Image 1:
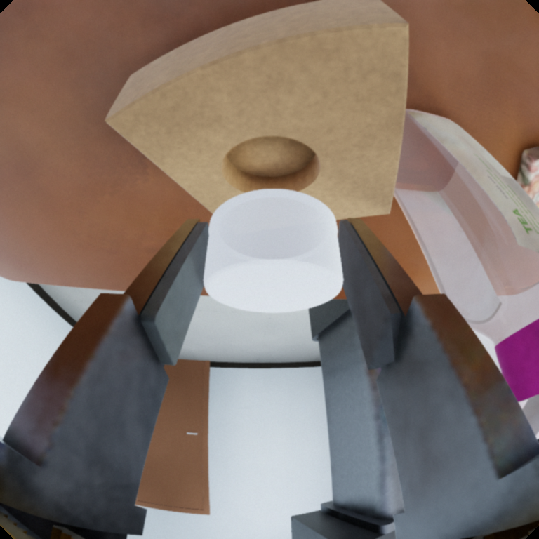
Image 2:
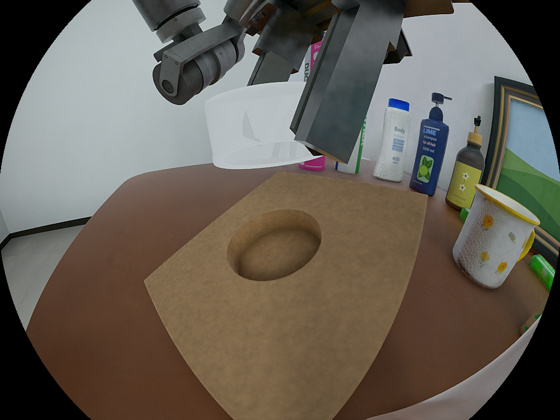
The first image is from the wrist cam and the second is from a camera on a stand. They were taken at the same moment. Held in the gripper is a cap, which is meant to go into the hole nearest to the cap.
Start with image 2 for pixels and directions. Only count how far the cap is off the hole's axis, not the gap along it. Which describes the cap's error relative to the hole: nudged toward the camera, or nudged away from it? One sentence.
It's nudged away from the camera.

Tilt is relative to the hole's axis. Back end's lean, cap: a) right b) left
a

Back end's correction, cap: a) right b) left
b

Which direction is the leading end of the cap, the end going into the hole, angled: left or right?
left

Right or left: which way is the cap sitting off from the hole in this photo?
right

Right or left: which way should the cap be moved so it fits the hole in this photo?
left

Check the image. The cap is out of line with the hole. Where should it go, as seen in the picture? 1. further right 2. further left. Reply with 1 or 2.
2

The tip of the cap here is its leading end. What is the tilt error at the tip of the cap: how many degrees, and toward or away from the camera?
4° toward the camera

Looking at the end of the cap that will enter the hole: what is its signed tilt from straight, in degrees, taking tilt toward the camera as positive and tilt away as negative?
4°
